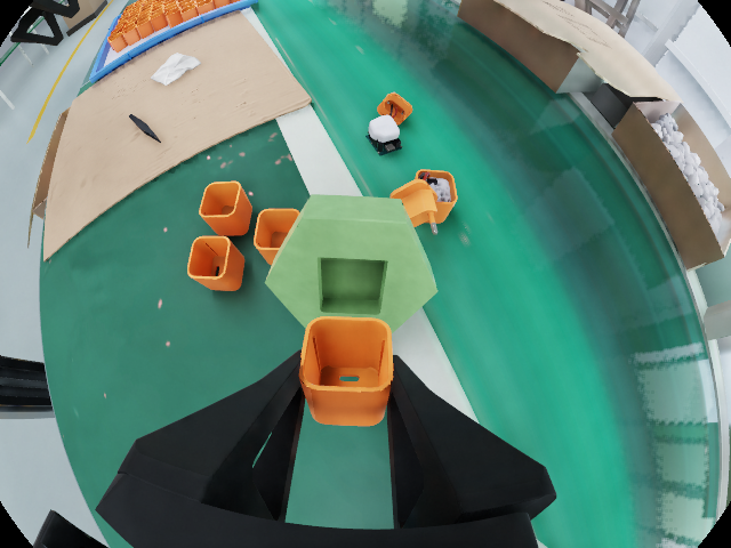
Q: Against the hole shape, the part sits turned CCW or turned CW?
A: CCW
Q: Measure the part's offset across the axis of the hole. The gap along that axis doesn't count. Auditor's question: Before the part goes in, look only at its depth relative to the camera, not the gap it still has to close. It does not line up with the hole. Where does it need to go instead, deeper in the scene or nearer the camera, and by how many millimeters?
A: Nearer the camera, 2 mm
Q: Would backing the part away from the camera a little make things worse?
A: Yes
